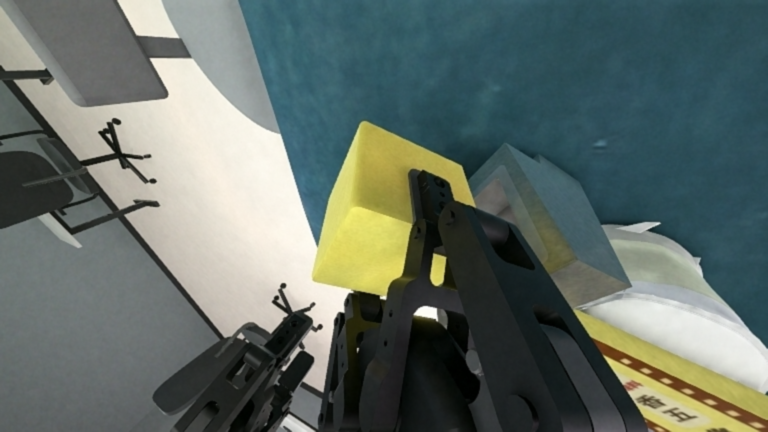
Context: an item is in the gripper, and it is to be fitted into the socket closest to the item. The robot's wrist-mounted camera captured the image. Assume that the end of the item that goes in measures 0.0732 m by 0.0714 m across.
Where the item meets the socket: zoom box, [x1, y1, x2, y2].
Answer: [270, 52, 650, 432]
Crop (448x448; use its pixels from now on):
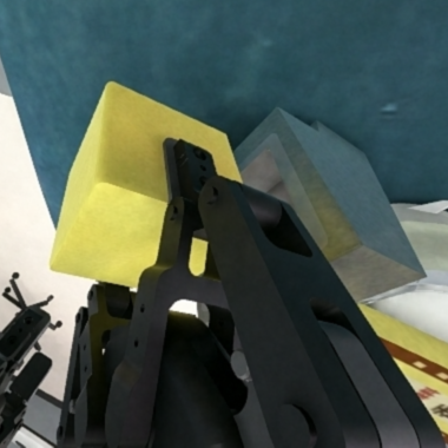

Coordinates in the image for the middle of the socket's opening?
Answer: [238, 220]

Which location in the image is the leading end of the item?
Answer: [198, 214]

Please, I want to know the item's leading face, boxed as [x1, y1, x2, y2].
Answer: [162, 133, 266, 295]

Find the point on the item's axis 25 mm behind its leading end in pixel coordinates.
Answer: [162, 201]

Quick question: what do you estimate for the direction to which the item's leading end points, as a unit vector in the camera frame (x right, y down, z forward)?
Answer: [0.89, 0.31, 0.34]

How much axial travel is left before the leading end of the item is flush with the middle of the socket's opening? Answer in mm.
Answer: 32.9 mm

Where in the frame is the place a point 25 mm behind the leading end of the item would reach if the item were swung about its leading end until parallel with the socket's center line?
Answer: [161, 199]

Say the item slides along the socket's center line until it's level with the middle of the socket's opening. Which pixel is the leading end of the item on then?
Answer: [242, 233]

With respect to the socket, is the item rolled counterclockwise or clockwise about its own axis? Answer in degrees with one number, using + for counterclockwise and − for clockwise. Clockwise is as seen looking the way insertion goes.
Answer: -1

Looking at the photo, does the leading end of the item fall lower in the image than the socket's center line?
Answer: Yes

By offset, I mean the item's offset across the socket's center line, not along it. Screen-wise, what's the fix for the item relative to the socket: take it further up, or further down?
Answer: Take it further up on the screen.

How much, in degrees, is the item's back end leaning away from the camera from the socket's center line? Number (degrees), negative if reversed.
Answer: -4

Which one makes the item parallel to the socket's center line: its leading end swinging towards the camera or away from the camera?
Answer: Towards

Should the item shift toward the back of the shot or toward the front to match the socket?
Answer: Toward the back

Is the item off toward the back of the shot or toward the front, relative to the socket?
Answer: Toward the front

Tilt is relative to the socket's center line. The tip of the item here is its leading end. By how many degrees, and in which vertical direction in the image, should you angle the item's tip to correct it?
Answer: 3° down

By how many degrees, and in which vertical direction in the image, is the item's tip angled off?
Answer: 3° up
